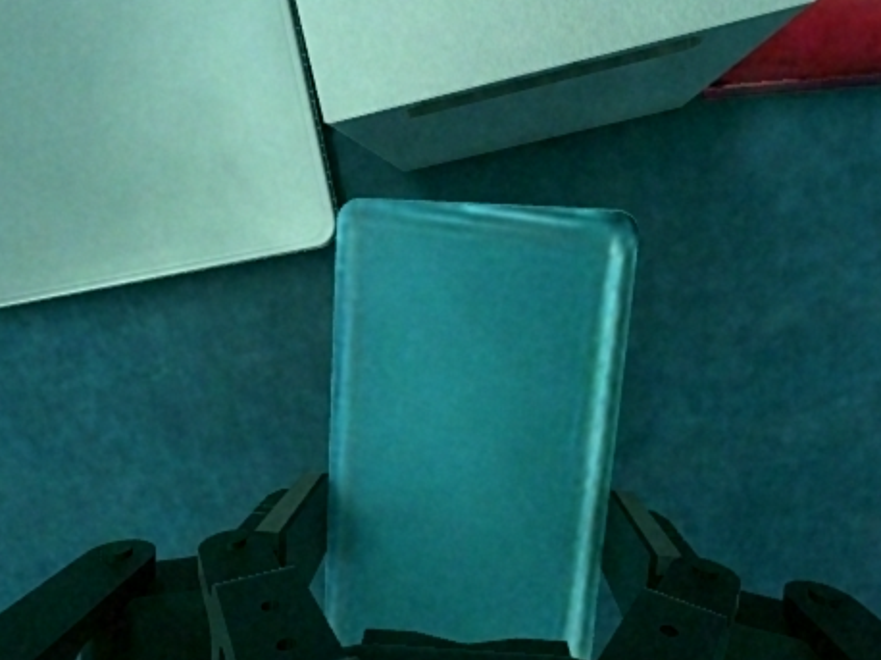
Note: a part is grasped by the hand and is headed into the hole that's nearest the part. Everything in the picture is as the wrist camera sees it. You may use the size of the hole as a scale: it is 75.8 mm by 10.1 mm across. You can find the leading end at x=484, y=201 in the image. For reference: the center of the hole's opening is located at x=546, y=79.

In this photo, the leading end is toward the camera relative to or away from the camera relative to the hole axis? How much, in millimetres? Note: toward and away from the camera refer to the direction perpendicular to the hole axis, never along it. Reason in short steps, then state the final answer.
Leading end at x=484, y=201, hole at x=546, y=79
Gap along the axis ≈ 26.9 mm
Pushed straight in, it lands at x=462, y=86
Its miss has a component of 14.5 px toward the camera
Scale that way ≈ 1.17 px/mm
Offset = 14.5 / 1.17 = 12.4 mm
=> Toward, 12.4 mm

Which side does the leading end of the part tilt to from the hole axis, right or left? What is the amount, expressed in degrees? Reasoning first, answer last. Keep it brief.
Leading end at x=484, y=201
50 mm back along its center line: x=477, y=401
If it were straight, that would be at x=523, y=397
The difference has a component of 44.7 px left
At about 3.87 px/mm, that's 44.7 / 3.87 = 11.6 mm
Its tail end leans asin(11.6 / 50) = 13° that way, so its leading end points right
=> Right, 13 degrees
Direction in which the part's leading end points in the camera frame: [0.03, -0.99, -0.17]
